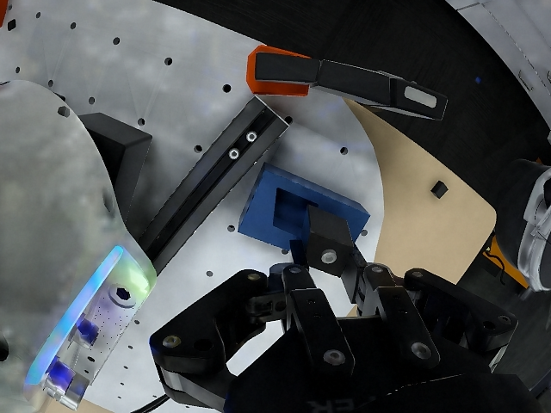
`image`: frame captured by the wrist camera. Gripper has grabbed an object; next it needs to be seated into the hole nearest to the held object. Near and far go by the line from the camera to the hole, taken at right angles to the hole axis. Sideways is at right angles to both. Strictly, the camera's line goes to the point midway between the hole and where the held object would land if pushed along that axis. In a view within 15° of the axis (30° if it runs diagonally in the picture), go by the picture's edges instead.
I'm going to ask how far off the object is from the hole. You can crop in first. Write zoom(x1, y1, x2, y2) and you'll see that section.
zoom(250, 150, 420, 320)
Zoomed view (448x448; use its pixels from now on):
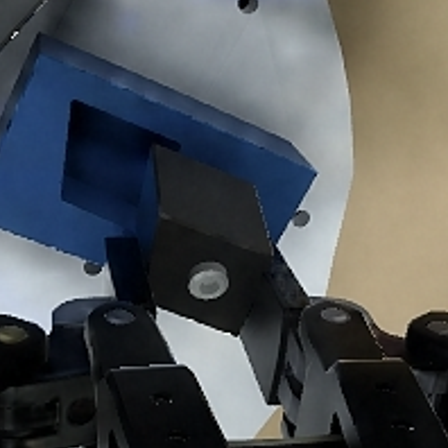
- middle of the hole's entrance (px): (117, 173)
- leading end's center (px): (190, 206)
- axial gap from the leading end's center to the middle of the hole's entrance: 4 mm
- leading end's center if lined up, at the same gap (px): (119, 181)
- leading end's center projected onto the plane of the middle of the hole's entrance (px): (186, 198)
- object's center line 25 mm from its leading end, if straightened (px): (216, 260)
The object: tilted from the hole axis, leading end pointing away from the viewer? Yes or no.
no
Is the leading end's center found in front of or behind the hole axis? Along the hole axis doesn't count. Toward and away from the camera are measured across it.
behind
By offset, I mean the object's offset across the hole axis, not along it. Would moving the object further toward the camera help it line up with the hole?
Yes
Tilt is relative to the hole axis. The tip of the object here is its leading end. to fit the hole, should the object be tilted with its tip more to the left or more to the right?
left
